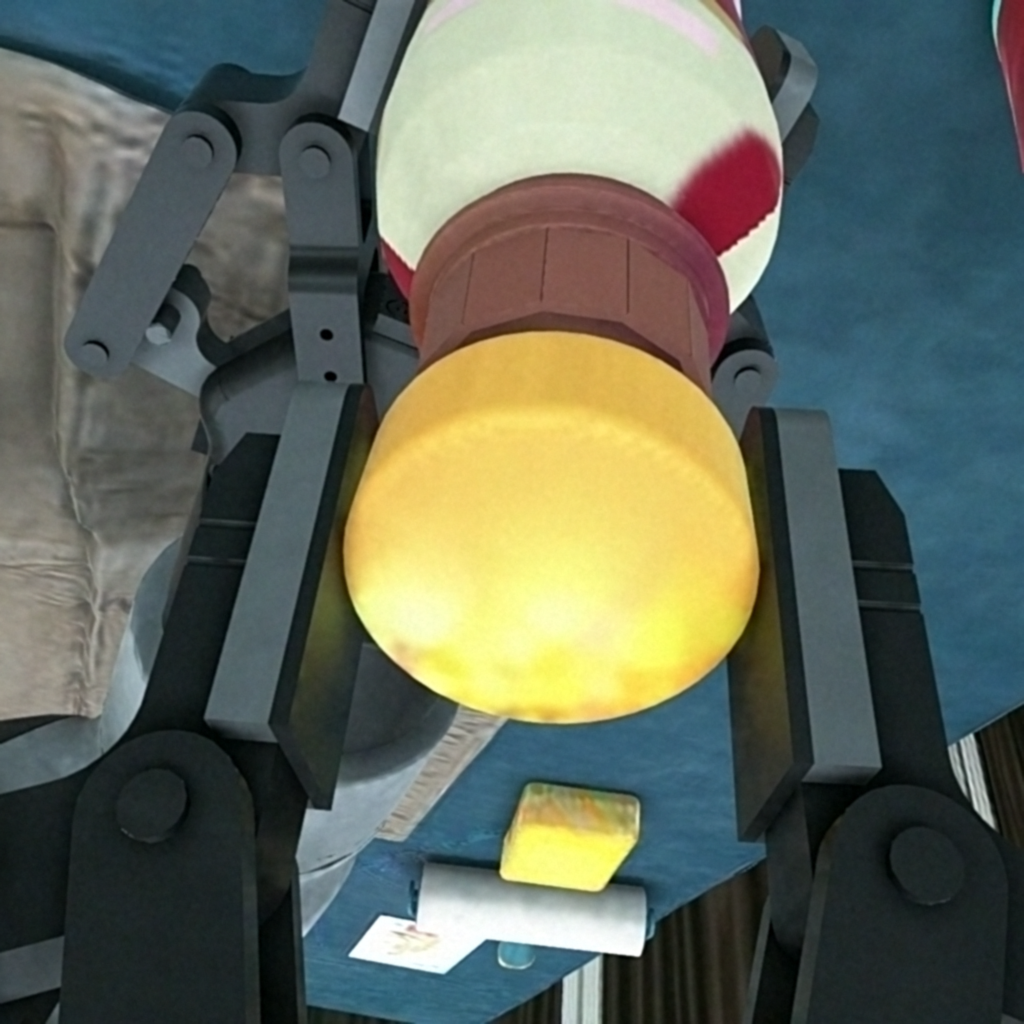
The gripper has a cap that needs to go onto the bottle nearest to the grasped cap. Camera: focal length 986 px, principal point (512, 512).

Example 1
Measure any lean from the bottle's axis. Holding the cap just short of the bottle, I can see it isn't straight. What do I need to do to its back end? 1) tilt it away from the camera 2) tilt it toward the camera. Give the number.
1
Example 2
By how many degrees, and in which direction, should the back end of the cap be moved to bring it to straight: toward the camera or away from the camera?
12.5°, away from the camera
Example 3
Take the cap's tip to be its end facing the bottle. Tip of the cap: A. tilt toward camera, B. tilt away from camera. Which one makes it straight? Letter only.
A
